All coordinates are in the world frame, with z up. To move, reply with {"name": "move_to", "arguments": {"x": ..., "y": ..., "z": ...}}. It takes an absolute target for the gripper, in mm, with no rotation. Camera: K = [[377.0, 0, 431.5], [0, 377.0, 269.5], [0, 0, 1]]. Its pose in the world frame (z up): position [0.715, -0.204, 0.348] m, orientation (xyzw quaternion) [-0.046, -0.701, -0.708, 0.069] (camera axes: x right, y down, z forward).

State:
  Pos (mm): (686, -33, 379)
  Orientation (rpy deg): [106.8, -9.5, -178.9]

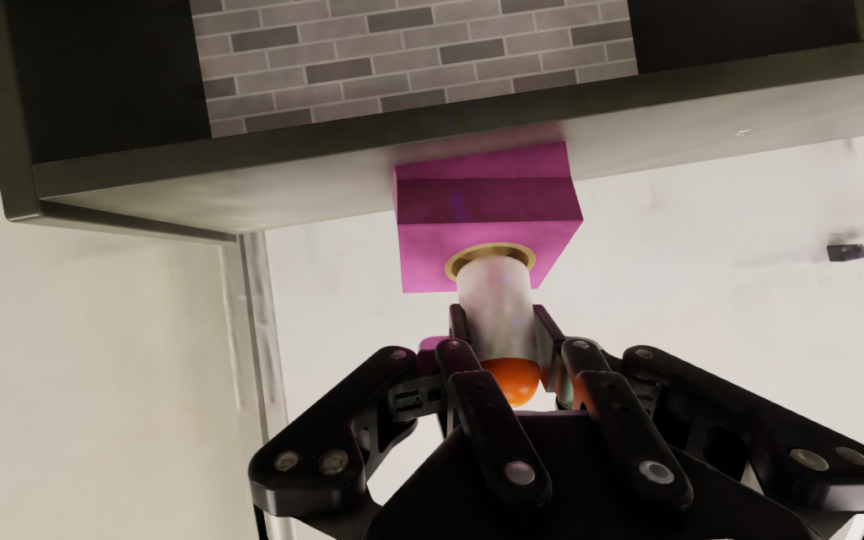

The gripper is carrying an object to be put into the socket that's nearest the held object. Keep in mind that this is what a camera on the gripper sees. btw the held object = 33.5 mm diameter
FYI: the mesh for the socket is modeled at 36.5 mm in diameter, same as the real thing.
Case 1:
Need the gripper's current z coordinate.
379
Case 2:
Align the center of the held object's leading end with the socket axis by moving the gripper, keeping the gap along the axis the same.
{"name": "move_to", "arguments": {"x": 687, "y": -33, "z": 379}}
